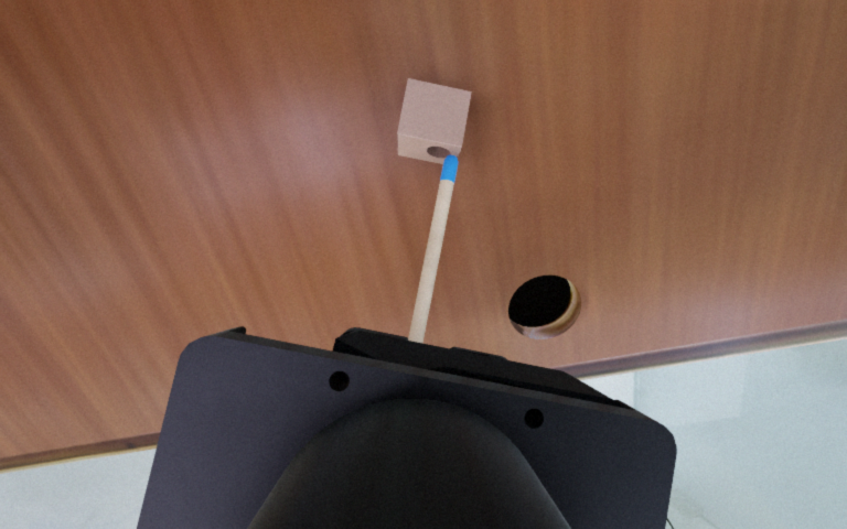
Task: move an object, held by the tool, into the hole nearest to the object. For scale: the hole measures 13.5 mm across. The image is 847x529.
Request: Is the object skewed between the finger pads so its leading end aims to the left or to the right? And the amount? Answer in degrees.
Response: 0°

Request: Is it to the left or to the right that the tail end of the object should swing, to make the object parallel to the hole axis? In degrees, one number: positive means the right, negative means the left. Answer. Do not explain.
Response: +1

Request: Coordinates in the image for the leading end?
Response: (452,157)

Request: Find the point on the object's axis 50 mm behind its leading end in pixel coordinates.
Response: (434,245)

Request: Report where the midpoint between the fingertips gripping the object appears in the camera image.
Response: (407,380)

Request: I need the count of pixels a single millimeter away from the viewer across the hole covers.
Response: 0.8

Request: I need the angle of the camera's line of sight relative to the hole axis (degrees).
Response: 65°

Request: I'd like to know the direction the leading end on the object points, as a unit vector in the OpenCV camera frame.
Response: [0.20, -0.97, 0.12]

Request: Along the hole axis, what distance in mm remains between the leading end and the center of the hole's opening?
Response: 1.5 mm

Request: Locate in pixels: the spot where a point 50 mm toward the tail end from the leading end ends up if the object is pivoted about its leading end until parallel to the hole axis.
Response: (436,246)

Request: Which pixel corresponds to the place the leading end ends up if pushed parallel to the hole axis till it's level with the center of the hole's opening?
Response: (452,155)
